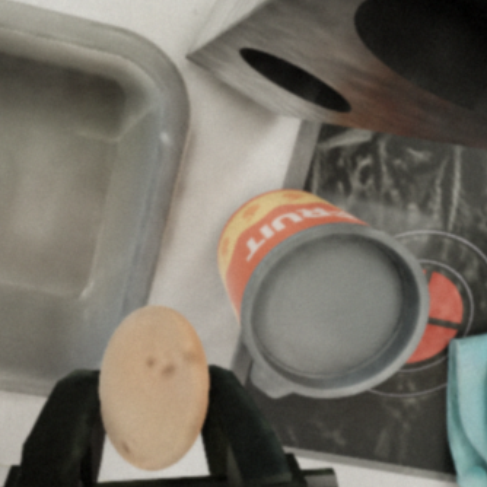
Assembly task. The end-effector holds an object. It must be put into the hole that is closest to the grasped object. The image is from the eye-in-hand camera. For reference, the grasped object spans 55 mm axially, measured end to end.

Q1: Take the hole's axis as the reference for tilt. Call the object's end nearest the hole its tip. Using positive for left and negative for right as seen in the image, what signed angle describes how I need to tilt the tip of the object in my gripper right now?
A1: -27.2°
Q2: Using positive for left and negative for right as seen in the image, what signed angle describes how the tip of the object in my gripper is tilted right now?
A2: 27.2°
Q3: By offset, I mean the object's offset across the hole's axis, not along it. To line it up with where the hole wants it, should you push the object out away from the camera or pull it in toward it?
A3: Pull in
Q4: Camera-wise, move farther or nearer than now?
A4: Nearer
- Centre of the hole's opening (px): (293, 81)
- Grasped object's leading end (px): (157, 309)
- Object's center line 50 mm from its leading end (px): (151, 444)
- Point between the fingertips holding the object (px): (153, 392)
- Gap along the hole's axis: 81.0 mm
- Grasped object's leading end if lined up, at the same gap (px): (144, 322)
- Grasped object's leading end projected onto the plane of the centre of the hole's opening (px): (291, 90)
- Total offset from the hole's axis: 12.4 mm
